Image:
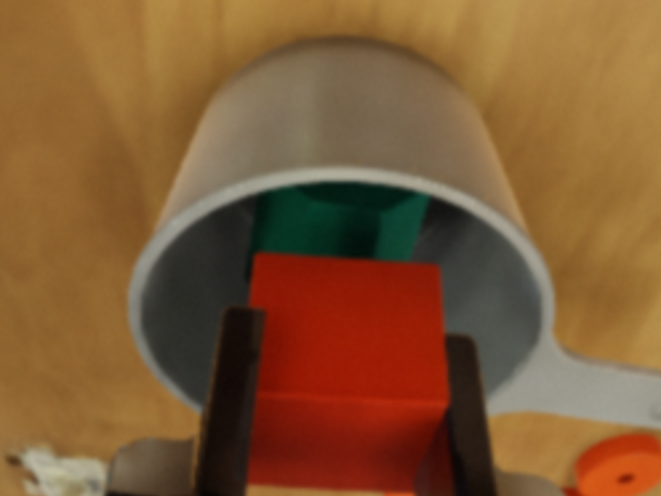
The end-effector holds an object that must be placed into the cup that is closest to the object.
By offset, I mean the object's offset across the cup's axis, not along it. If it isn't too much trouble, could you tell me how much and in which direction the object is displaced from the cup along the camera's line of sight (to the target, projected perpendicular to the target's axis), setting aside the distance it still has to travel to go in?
10.1 mm toward the camera

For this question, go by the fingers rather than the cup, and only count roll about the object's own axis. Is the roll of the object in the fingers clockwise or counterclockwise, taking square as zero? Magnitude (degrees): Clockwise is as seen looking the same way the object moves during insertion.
counterclockwise, 5°

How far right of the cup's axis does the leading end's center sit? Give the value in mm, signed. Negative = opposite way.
0.0

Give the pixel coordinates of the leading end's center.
[341, 308]

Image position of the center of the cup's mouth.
[341, 338]

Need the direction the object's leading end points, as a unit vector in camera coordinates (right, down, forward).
[-0.01, -0.57, 0.82]

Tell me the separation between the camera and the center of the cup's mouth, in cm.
16.8 cm

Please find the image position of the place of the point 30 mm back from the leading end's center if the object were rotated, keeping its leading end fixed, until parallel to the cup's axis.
[341, 438]

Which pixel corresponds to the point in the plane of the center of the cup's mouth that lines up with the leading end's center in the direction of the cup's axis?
[341, 304]
